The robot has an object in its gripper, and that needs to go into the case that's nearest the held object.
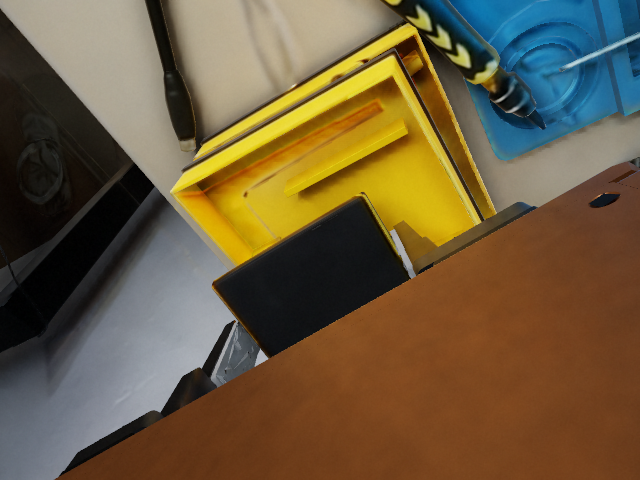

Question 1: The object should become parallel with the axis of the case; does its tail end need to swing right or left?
Left
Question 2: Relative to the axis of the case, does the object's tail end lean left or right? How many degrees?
7.8° right
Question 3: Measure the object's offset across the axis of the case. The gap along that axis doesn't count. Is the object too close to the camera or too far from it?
Too far
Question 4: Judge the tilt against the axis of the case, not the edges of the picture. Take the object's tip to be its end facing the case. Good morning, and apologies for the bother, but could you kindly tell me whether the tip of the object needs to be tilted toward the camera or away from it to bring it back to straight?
Toward
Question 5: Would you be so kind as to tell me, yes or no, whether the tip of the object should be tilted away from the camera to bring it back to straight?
No
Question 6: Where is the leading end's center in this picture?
(344, 322)
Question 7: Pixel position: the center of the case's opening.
(376, 280)
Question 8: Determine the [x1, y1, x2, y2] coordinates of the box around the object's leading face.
[209, 189, 464, 428]
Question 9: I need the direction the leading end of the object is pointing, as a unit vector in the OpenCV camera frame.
[-0.06, -0.38, 0.92]
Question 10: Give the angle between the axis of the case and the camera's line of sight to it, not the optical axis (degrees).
39.9
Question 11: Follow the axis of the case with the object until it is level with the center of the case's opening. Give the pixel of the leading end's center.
(345, 294)
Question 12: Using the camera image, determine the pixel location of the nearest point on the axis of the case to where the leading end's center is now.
(377, 308)
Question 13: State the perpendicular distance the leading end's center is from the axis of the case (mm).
15.4
